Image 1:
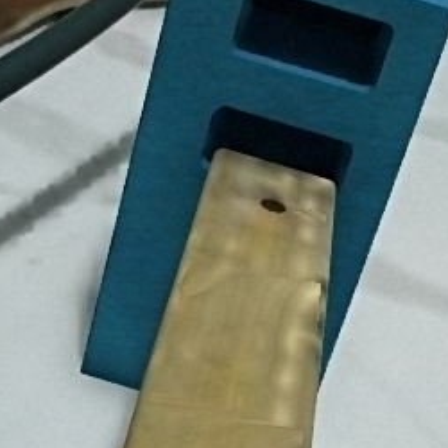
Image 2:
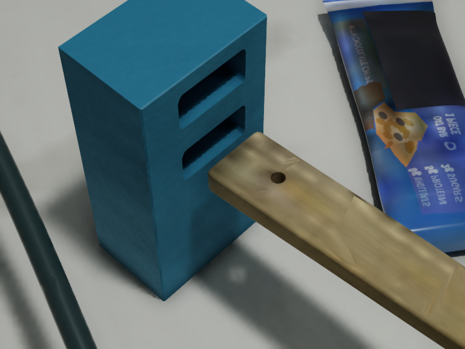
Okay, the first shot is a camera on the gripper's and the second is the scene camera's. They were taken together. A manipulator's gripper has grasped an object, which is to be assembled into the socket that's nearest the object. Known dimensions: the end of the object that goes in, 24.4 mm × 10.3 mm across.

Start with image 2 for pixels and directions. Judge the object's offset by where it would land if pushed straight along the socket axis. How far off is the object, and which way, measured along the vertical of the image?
1 mm toward the bottom

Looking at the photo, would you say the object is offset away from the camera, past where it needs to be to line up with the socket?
Yes

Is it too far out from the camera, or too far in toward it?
Too far out from the camera, 2 mm.

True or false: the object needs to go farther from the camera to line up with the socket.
False

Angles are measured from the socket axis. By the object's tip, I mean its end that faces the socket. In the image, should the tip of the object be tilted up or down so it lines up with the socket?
up
